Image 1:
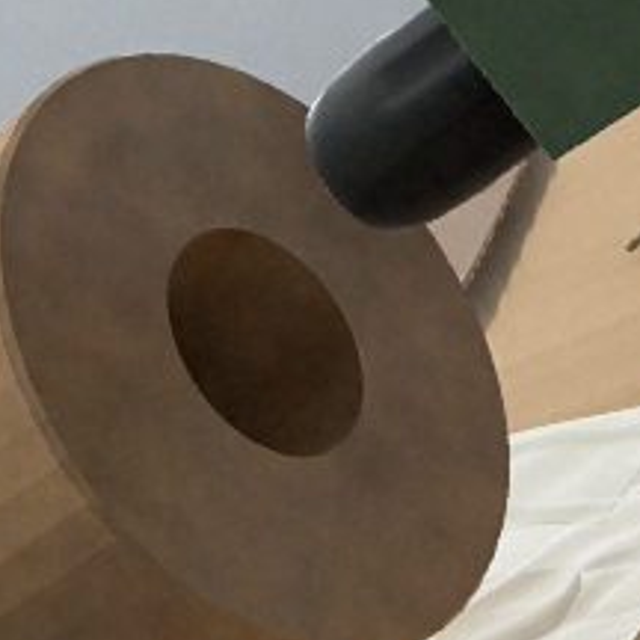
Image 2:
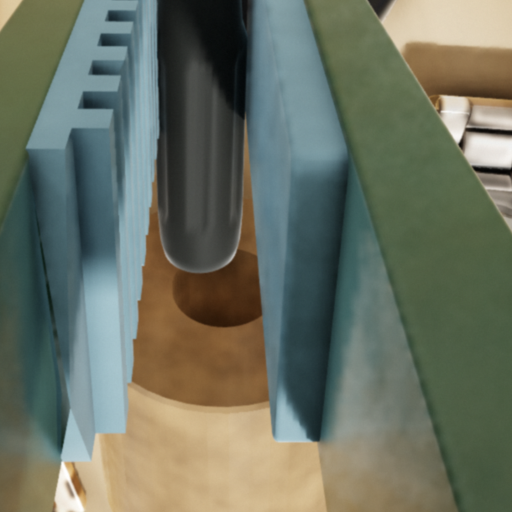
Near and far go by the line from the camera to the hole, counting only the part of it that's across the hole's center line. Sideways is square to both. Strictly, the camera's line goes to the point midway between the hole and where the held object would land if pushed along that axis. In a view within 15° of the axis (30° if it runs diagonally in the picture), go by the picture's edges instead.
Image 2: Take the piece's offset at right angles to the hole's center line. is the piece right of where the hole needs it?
no
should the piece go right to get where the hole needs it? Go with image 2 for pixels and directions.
yes
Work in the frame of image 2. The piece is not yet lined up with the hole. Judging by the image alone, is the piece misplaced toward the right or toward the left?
Toward the left
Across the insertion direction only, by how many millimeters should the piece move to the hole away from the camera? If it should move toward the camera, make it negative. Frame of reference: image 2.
+5 mm
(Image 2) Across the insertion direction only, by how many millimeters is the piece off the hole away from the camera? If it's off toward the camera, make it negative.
-5 mm
